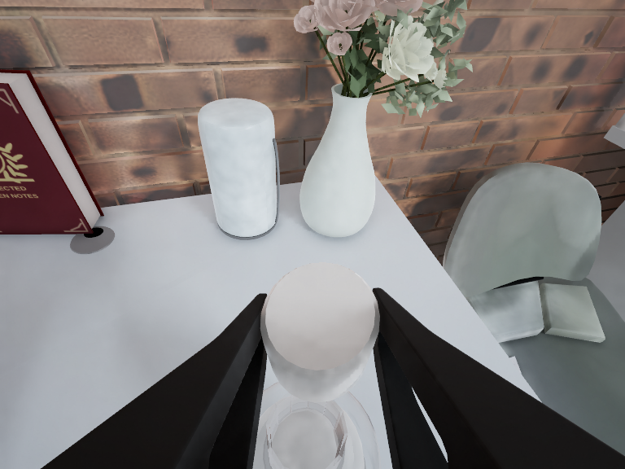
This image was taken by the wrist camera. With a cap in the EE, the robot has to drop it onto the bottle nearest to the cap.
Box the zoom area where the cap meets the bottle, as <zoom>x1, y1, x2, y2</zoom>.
<zoom>170, 209, 430, 469</zoom>
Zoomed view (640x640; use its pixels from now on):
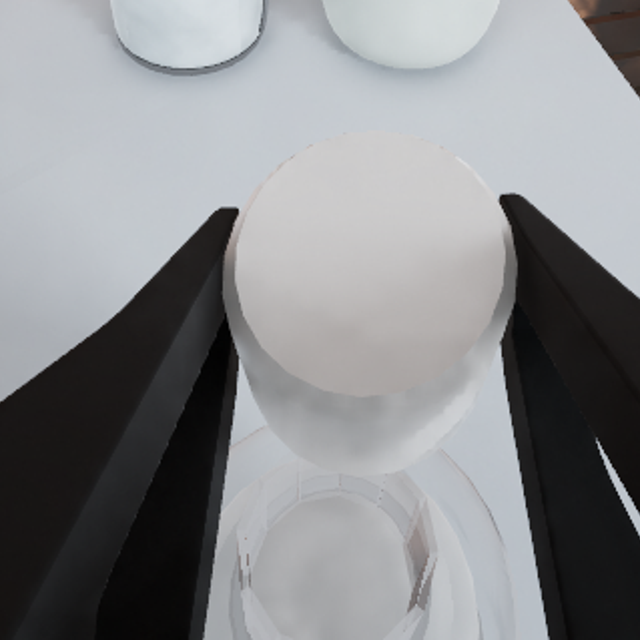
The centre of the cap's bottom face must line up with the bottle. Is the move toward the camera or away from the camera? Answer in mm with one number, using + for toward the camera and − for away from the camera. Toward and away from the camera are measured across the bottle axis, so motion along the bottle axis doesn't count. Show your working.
Leading end at (368, 335), bottle at (337, 541)
Gap along the axis ≈ 32.8 mm
Pushed straight on, it lands at (354, 424)
Its miss has a component of 118.3 px away from the camera
Scale that way ≈ 6.35 px/mm
Offset = 118.3 / 6.35 = 18.6 mm
Answer: 18.6
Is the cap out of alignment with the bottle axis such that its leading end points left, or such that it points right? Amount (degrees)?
3° right
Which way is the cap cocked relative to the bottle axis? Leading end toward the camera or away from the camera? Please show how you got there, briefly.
If it were straight, the cap would be seen about 27° from end-on
It's seen about 19° from end-on
Its back end leans 27 - 19 = 8° toward the camera, so its leading end points away from the camera
Answer: away
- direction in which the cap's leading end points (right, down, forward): [0.01, 0.61, 0.79]
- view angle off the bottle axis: 15°
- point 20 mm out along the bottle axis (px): (343, 499)
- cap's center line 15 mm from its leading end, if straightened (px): (376, 282)
